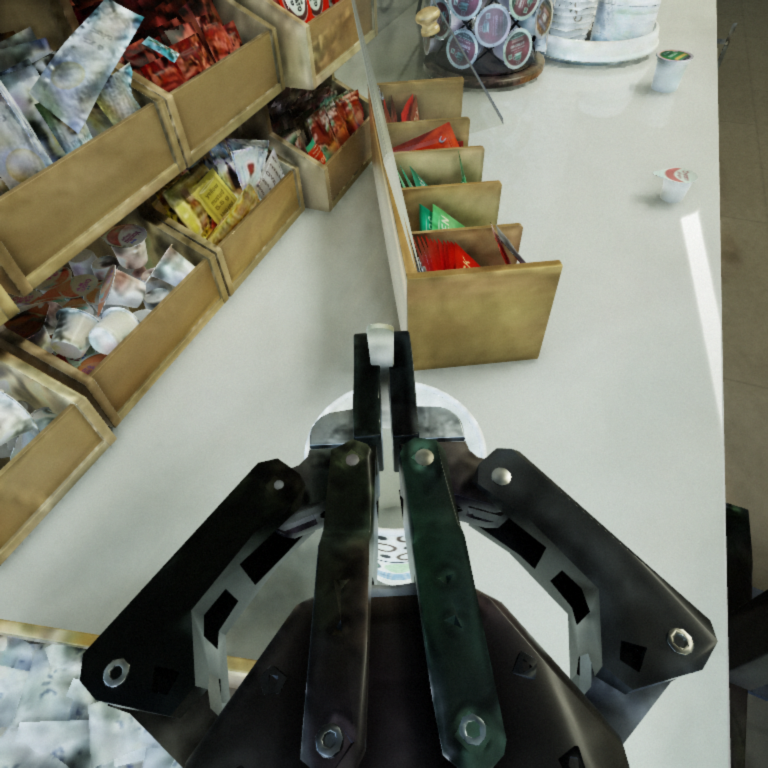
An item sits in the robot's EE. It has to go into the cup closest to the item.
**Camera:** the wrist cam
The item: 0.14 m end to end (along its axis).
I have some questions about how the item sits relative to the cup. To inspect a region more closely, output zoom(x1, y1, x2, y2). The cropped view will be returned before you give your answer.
zoom(230, 270, 520, 560)
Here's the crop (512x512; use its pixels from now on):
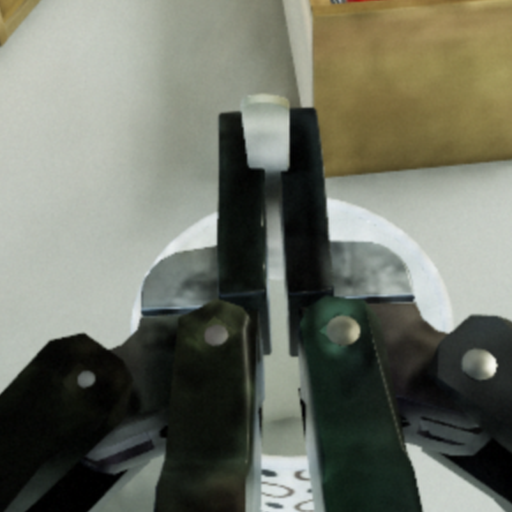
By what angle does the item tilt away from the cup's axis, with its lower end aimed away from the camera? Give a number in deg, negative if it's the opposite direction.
27
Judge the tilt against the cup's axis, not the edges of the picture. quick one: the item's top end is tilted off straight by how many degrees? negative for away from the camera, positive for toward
+27°
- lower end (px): (275, 277)
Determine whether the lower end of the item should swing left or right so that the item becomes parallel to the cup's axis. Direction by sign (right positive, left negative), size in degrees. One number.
0
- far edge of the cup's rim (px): (285, 199)
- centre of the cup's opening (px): (291, 314)
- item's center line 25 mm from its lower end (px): (274, 260)
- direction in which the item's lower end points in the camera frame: [0.01, 0.24, 0.97]
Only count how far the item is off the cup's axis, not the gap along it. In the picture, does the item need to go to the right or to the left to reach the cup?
It needs to go to the right.
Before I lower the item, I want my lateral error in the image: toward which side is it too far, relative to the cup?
The left.
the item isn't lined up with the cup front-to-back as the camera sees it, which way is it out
back, away from the camera
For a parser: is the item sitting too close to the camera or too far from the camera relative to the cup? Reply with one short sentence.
It is too far from the camera.
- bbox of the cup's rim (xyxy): [141, 199, 443, 456]
